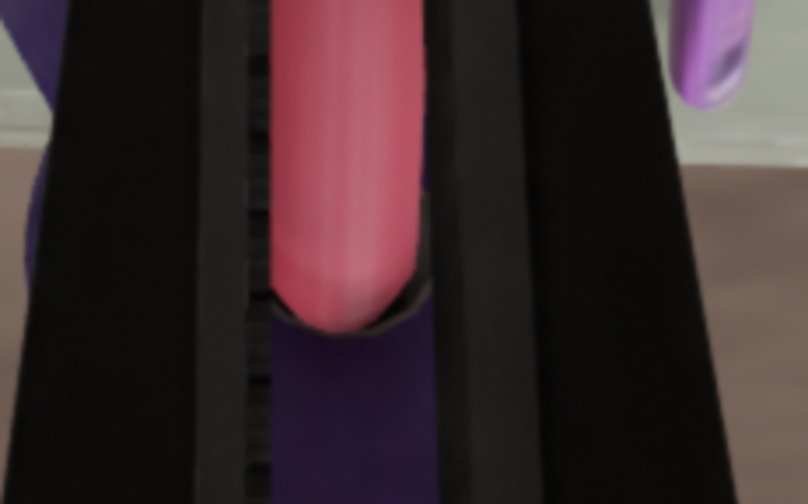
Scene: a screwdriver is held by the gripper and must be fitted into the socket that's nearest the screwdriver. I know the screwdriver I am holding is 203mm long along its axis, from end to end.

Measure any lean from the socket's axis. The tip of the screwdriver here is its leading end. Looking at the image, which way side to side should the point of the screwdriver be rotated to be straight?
Left
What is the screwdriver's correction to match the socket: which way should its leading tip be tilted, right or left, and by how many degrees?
Left, 2.2 degrees
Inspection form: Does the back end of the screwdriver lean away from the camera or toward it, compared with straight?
The back end leans 9.9° away from the camera.
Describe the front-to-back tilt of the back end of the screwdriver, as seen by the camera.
Leaning away from the camera
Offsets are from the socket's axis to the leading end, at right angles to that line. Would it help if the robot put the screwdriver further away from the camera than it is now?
Yes
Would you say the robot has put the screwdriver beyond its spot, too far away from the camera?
No
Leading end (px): (336, 285)
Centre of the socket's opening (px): (341, 242)
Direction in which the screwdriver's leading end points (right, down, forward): [-0.01, 0.65, 0.76]
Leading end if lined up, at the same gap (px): (343, 230)
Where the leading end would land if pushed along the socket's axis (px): (334, 297)
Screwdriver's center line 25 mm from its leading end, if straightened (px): (358, 117)
